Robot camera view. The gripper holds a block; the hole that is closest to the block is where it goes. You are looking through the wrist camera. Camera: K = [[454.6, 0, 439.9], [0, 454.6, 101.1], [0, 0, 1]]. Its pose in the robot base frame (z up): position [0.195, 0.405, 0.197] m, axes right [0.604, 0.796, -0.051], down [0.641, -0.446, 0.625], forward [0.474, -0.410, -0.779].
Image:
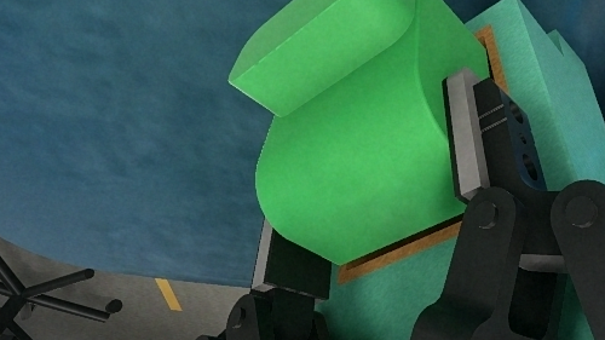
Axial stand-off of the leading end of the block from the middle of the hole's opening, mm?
4.3 mm
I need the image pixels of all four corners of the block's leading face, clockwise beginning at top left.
(361, 123), (486, 48), (506, 194), (338, 266)
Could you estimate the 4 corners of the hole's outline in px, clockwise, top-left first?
(353, 116), (483, 35), (522, 194), (346, 271)
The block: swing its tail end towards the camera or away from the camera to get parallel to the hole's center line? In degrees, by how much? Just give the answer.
towards, 5°
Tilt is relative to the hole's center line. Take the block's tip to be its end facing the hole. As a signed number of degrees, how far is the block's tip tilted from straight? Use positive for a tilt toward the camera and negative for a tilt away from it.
+5°
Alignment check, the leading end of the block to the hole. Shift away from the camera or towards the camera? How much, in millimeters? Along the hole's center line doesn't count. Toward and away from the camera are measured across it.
away, 5.4 mm
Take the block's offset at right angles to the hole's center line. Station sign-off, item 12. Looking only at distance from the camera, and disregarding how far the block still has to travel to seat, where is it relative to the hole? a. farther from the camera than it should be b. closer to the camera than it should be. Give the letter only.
b
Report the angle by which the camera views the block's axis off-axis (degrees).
55°
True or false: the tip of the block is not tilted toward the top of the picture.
True
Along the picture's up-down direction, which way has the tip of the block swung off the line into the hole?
Downward
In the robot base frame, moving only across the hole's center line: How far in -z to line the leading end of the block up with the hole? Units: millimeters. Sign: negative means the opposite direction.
5.0
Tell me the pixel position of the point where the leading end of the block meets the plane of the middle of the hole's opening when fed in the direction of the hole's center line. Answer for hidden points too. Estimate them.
(424, 155)
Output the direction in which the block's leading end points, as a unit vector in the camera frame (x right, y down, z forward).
[0.61, 0.57, 0.55]
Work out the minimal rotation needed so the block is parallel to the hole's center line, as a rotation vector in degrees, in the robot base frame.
[0, 6, 0]
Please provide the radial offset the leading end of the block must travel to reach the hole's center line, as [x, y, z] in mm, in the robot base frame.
[-1.1, -2.3, -5.0]
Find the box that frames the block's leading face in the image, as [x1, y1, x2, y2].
[338, 48, 506, 266]
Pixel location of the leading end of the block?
(416, 150)
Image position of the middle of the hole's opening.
(418, 146)
